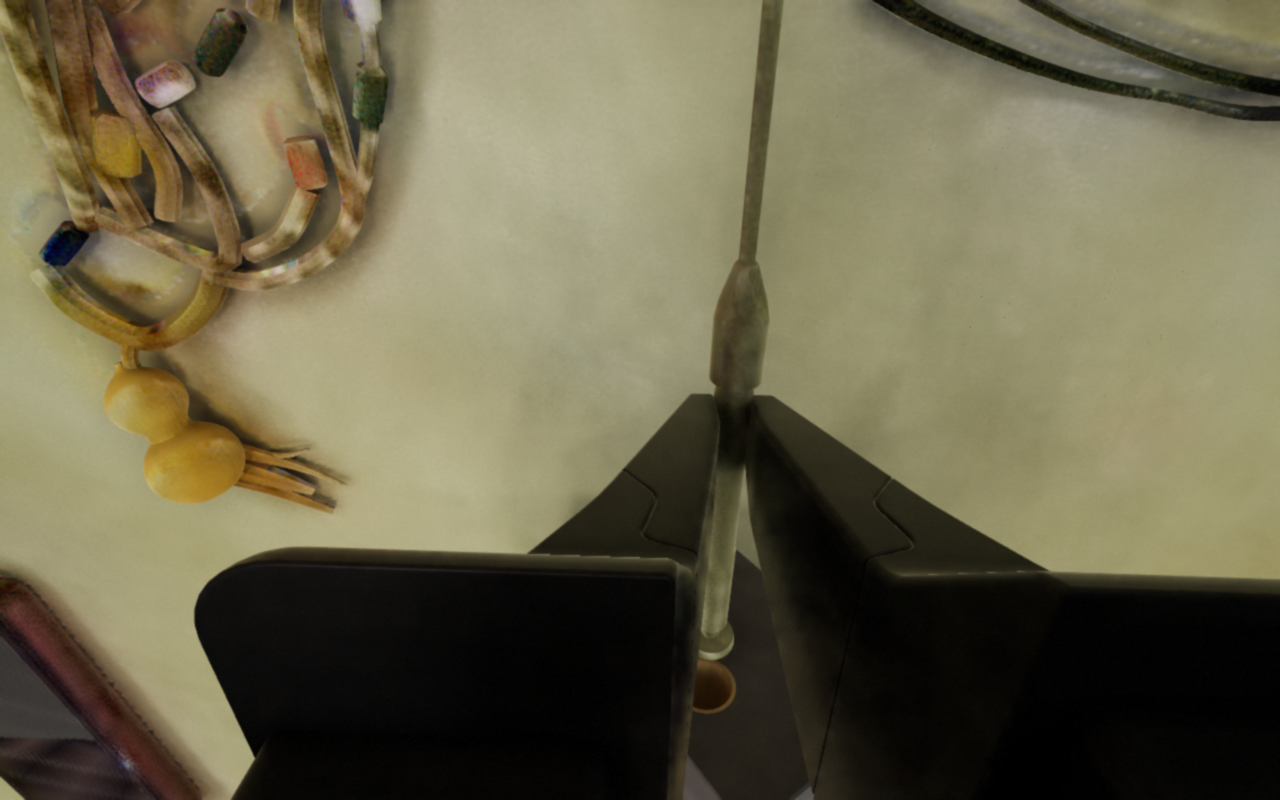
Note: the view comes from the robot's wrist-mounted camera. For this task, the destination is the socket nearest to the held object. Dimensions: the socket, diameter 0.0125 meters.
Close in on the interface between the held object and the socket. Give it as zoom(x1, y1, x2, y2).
zoom(530, 490, 840, 800)
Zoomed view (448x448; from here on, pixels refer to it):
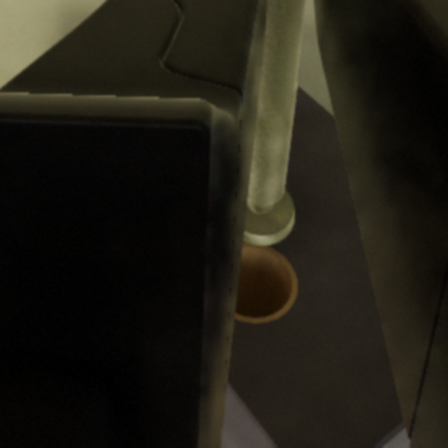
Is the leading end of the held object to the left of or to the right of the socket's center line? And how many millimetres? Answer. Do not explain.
0 mm
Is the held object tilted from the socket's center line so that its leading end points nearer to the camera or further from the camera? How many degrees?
5° further
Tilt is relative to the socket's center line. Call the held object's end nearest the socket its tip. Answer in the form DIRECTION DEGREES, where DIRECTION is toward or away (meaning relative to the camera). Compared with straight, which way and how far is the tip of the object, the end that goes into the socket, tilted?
away 5
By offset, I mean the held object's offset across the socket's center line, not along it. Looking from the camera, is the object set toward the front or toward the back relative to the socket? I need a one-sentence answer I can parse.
It is set toward the back.
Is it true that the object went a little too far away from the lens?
Yes
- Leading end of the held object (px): (258, 220)
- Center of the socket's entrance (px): (252, 281)
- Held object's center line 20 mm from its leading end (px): (266, 136)
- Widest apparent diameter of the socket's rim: 81 px
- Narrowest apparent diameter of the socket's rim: 69 px
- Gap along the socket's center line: 12 mm
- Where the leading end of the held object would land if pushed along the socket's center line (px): (254, 273)
